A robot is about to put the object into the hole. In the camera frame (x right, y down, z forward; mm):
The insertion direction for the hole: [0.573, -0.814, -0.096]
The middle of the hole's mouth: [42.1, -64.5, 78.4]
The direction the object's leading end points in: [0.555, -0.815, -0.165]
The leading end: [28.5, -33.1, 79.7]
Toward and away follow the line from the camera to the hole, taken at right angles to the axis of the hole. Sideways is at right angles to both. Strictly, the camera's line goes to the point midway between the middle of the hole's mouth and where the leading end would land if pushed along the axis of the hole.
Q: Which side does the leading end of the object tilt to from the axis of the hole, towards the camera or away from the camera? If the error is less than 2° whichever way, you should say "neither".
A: Towards

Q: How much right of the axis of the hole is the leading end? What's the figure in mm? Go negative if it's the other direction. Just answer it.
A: 7.1

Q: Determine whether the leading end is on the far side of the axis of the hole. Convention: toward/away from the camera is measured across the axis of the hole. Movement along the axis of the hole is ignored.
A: No
